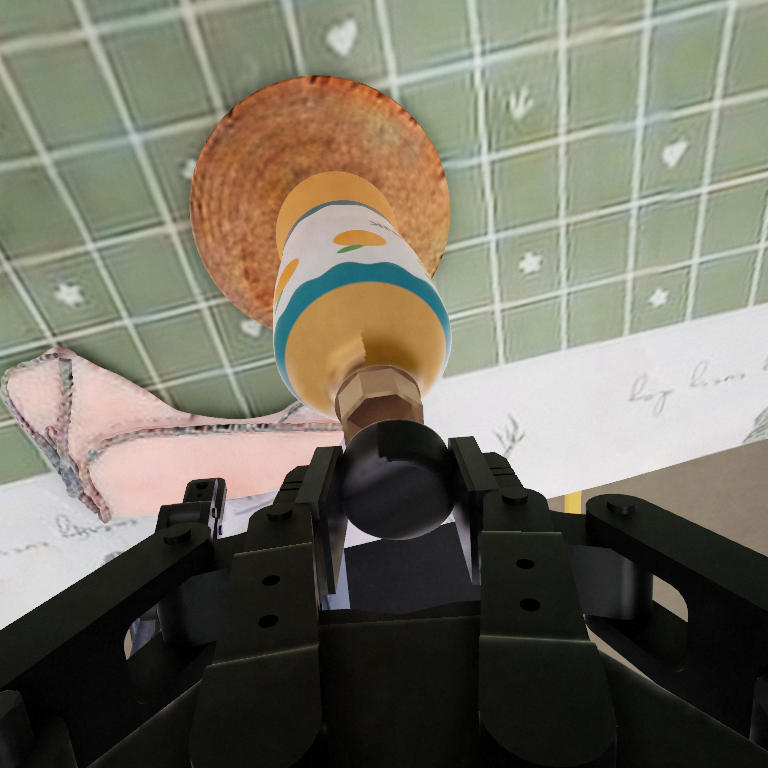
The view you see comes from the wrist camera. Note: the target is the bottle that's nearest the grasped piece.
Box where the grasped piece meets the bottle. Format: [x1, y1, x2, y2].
[260, 350, 450, 540]
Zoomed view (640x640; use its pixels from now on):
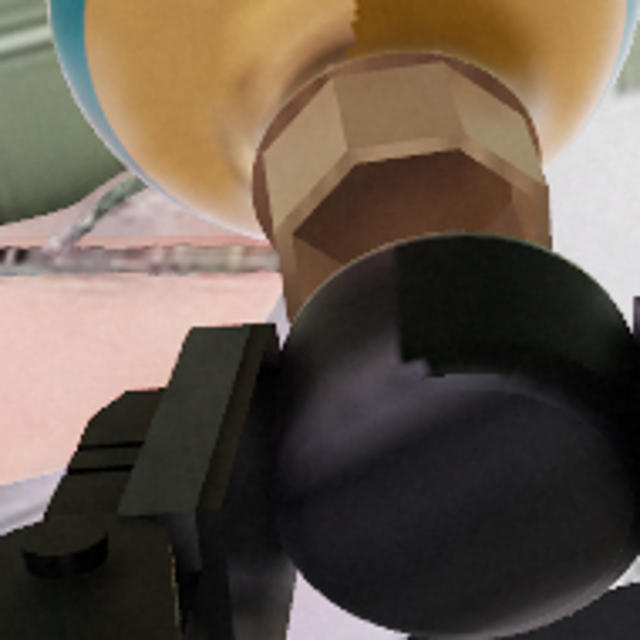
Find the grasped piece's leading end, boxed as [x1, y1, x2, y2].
[281, 221, 633, 496]
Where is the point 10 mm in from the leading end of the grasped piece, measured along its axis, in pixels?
[462, 447]
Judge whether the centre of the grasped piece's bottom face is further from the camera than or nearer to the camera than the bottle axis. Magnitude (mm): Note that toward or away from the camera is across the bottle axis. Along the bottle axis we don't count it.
8 mm further
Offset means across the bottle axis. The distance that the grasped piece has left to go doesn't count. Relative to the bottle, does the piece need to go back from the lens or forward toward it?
Forward toward the lens, 8 mm.
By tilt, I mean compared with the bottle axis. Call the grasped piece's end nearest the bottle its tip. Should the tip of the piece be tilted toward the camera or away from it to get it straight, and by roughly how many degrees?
Toward the camera, 2°
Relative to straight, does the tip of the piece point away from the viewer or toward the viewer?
away
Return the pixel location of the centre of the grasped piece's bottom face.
[456, 366]
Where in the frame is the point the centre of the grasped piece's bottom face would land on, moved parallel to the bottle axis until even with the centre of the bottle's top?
[446, 325]
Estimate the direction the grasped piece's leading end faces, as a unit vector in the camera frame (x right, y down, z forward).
[-0.03, -0.52, 0.85]
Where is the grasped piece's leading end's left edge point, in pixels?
[284, 396]
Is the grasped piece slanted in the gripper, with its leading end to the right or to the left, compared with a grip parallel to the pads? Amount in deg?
1° left
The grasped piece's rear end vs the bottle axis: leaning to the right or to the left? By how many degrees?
6° left
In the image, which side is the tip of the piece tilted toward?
Right
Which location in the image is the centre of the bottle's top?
[415, 257]
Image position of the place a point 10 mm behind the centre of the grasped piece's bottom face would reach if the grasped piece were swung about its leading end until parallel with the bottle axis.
[477, 447]
